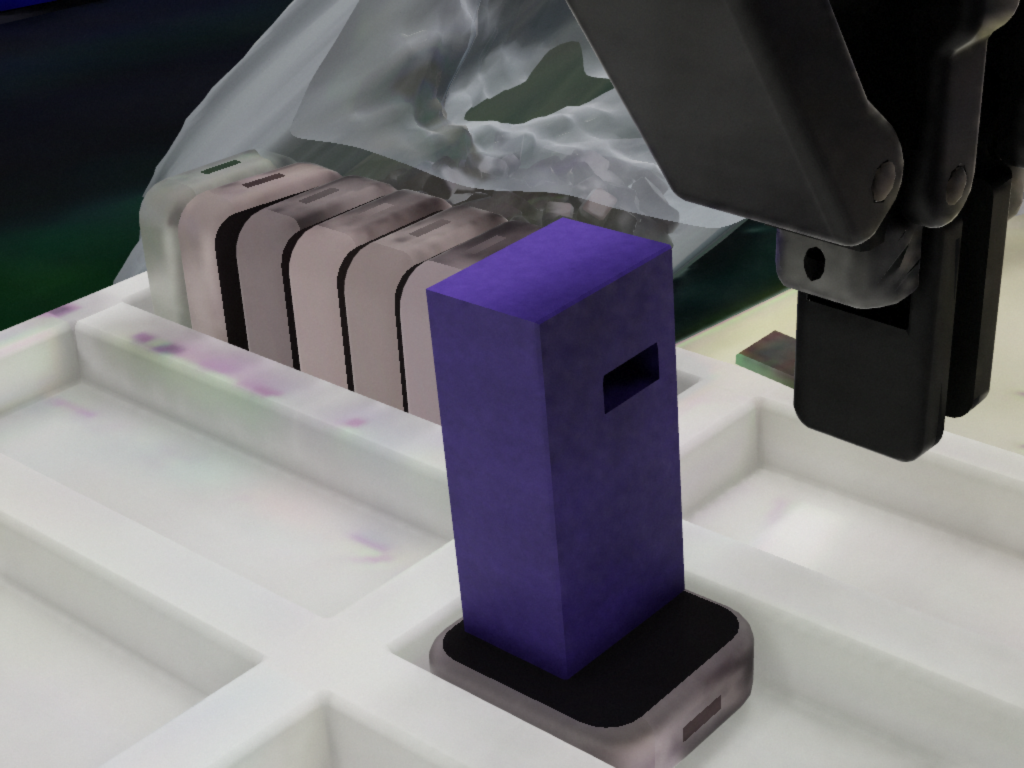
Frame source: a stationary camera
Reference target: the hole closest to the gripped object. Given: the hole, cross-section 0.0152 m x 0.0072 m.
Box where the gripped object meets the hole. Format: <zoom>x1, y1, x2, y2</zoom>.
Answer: <zoom>560, 170, 880, 490</zoom>
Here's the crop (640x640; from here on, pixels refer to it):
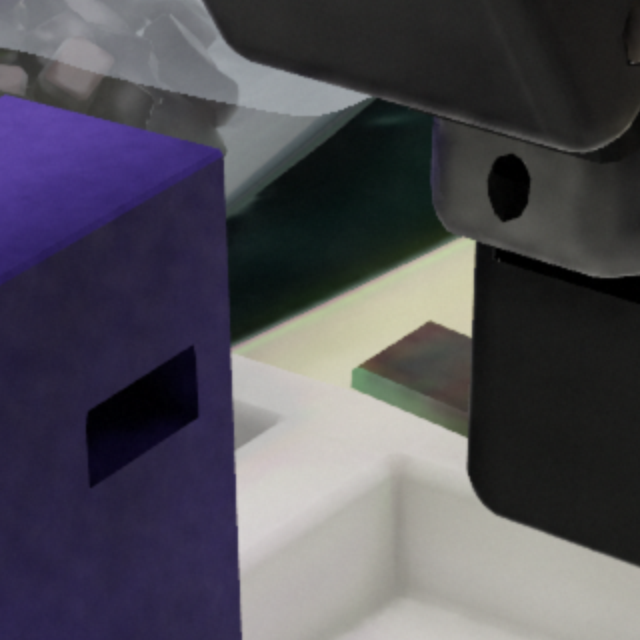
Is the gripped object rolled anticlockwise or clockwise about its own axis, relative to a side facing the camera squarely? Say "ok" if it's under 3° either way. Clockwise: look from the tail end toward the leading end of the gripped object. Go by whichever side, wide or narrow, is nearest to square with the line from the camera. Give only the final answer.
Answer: Anticlockwise
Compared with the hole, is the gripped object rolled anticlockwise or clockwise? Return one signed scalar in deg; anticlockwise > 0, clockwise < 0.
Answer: 1
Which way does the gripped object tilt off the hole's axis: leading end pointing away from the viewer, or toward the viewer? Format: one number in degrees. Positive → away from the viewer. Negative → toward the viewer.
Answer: -1
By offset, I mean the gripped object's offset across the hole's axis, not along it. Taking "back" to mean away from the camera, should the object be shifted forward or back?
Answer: back
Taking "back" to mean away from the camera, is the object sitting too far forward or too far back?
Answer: too far forward
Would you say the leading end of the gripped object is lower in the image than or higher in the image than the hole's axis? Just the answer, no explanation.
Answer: Higher
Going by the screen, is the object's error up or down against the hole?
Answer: The error is up on the screen.
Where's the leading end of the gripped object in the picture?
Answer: [389, 352]
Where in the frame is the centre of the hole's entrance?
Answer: [143, 415]
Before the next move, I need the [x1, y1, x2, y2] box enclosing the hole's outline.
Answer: [84, 343, 198, 489]
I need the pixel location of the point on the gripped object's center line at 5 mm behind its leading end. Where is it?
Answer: [441, 374]
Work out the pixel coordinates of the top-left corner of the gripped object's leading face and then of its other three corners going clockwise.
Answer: [352, 366], [428, 317], [426, 339], [350, 387]
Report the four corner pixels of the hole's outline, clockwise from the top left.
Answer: [84, 413], [195, 343], [198, 417], [89, 489]
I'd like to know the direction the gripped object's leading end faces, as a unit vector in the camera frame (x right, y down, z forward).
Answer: [-0.73, -0.35, 0.59]
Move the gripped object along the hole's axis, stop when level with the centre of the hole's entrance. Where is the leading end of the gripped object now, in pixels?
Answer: [149, 283]
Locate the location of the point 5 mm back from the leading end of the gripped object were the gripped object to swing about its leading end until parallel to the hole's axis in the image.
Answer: [443, 368]
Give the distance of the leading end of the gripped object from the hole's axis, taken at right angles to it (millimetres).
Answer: 12 mm
